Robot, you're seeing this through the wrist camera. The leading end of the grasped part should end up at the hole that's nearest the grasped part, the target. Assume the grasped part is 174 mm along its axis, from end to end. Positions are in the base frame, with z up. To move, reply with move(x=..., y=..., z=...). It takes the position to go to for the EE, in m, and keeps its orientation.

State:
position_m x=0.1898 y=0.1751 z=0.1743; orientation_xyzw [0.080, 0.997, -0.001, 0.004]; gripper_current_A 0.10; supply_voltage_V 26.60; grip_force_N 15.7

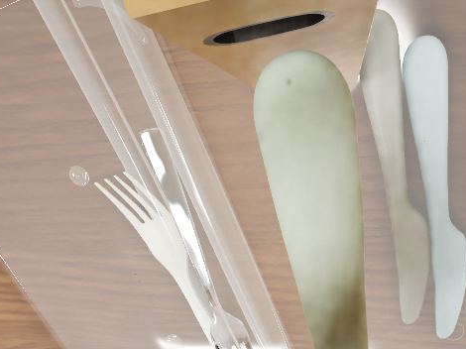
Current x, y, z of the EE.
x=0.1898 y=0.1751 z=0.1743
